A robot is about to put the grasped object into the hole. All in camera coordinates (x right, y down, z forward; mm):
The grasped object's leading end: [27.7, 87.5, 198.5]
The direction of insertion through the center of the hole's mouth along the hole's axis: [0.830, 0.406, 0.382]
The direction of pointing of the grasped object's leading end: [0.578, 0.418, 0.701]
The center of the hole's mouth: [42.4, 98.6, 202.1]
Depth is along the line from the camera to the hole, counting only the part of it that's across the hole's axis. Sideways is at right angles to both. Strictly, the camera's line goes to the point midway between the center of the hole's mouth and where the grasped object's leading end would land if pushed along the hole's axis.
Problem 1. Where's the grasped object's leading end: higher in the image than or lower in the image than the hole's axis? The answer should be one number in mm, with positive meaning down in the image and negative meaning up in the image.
-4.7
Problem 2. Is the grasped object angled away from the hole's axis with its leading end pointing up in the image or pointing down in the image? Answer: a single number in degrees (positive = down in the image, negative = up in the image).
-2
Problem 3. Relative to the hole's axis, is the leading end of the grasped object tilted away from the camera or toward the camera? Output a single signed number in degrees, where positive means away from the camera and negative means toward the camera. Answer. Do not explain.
+23
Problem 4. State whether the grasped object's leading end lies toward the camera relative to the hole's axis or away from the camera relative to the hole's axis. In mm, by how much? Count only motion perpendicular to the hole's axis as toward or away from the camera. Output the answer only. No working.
Away, 1.9 mm
